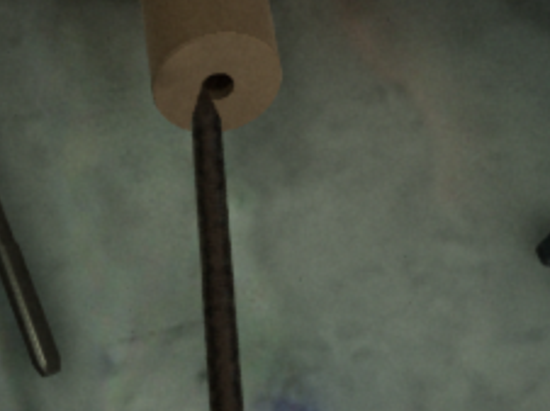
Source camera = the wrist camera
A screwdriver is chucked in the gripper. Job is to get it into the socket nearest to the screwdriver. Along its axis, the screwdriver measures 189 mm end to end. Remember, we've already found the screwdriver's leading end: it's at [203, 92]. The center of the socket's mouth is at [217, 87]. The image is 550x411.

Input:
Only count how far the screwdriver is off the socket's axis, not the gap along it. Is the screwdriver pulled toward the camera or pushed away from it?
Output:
pulled
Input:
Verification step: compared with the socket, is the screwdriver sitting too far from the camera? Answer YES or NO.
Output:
NO
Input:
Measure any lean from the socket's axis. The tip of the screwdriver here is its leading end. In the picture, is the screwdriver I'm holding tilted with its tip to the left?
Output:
No
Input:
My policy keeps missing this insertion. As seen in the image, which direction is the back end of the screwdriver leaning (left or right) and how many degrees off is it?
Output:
Left, 3.3 degrees
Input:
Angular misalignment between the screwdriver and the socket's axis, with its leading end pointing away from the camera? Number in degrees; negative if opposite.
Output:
0.8
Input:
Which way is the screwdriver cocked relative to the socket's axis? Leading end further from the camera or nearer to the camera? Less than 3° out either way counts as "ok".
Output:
ok
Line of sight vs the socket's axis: 46.6°
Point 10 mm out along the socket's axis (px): [224, 133]
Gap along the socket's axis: 5 mm
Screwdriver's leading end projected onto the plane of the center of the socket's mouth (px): [200, 69]
